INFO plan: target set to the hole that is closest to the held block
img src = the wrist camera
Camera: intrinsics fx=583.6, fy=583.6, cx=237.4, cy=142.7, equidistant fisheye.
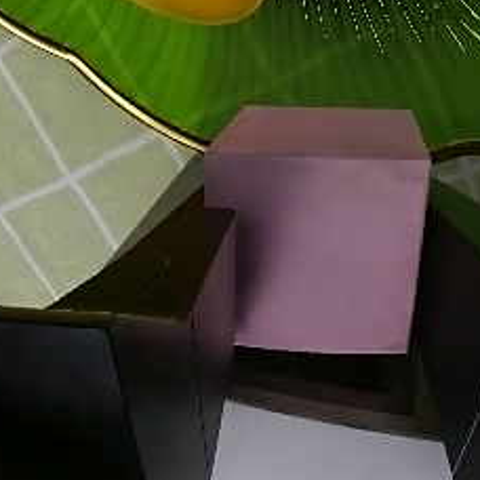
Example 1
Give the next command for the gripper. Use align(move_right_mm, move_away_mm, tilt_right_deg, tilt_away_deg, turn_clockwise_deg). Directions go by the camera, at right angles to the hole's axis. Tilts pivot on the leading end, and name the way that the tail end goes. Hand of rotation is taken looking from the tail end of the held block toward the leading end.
align(-0.3, 3.0, 7, -8, 3)
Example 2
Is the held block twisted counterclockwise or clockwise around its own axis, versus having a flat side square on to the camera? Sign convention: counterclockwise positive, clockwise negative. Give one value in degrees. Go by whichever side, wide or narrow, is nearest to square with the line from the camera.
-5
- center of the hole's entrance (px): (313, 314)
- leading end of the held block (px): (317, 301)
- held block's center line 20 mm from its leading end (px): (320, 203)
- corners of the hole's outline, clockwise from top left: (251, 250), (400, 278), (392, 396), (202, 356)
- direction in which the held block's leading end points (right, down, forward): [0.03, 0.96, 0.26]
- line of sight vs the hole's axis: 49°
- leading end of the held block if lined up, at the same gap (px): (317, 291)
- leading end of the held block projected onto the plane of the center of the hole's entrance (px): (312, 325)
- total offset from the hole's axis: 3.0 mm
